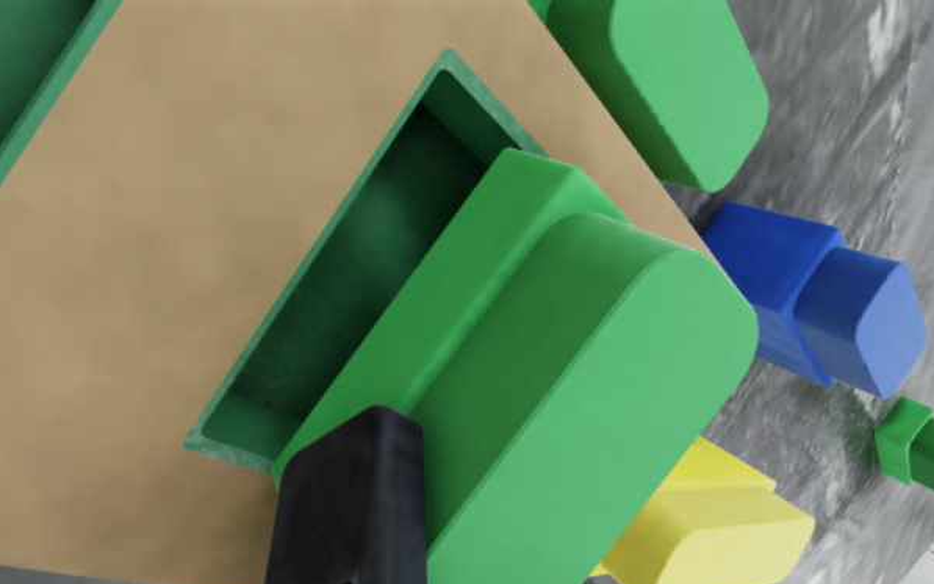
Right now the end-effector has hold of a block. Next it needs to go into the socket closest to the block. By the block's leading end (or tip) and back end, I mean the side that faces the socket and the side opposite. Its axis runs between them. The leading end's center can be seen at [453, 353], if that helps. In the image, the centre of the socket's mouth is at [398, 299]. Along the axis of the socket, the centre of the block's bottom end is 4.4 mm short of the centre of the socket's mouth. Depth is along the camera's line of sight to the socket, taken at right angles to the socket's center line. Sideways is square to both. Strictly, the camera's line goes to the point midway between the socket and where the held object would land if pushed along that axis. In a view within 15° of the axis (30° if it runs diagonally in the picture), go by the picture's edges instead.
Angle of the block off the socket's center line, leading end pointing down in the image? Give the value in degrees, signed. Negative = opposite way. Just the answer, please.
-5
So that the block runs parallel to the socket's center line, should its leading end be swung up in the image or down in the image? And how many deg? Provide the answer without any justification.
Down, 5°
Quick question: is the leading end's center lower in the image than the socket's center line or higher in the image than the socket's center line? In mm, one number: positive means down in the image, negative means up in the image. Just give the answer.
2
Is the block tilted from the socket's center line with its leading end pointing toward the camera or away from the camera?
Away
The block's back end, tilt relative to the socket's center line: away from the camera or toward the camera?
Toward
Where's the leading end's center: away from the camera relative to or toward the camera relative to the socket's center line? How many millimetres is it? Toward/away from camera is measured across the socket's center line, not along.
Away, 13 mm
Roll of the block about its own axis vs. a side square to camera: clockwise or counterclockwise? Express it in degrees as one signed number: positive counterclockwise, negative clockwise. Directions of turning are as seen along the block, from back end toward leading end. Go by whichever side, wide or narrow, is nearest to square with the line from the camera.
11
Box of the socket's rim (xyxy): [196, 64, 560, 488]
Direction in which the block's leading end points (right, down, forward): [-0.42, -0.38, 0.82]
